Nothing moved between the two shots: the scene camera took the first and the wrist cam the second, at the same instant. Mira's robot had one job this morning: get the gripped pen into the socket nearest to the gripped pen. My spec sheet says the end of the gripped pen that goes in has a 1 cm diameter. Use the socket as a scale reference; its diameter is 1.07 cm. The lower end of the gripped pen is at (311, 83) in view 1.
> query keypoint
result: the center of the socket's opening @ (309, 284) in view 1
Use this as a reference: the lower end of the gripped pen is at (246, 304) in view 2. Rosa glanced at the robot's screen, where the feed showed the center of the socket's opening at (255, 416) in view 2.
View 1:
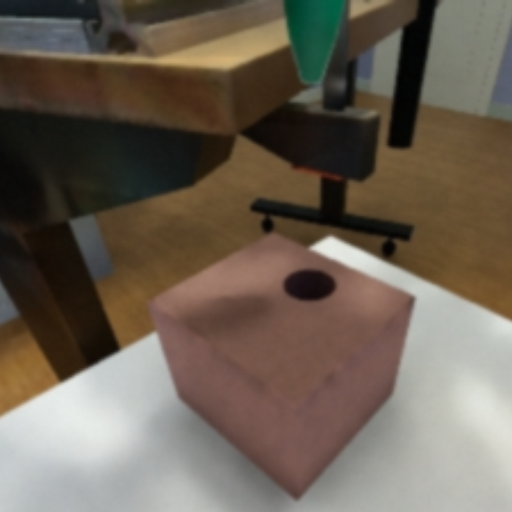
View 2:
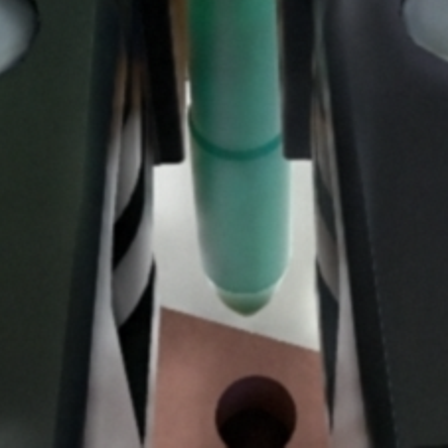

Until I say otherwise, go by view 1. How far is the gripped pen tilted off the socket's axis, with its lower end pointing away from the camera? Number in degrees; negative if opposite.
-7
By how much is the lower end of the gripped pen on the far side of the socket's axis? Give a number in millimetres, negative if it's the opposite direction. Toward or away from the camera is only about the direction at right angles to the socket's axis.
4
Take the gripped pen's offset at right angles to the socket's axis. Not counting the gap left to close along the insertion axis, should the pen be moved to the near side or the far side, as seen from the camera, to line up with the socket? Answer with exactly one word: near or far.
near
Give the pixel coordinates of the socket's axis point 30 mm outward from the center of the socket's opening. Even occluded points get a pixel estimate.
(311, 125)
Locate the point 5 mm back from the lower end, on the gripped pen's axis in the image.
(312, 43)
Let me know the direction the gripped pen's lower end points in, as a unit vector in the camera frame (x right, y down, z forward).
[0.00, 0.81, 0.58]
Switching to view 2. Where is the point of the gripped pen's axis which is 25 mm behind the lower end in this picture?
(242, 200)
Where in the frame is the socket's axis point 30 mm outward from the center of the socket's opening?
(261, 349)
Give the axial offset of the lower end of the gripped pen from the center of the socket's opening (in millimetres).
35
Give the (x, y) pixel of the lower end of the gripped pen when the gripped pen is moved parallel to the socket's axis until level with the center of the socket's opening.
(242, 388)
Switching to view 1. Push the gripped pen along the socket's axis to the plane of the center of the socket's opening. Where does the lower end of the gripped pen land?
(309, 273)
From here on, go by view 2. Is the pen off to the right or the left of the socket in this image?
The left
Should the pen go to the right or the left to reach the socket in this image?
The right
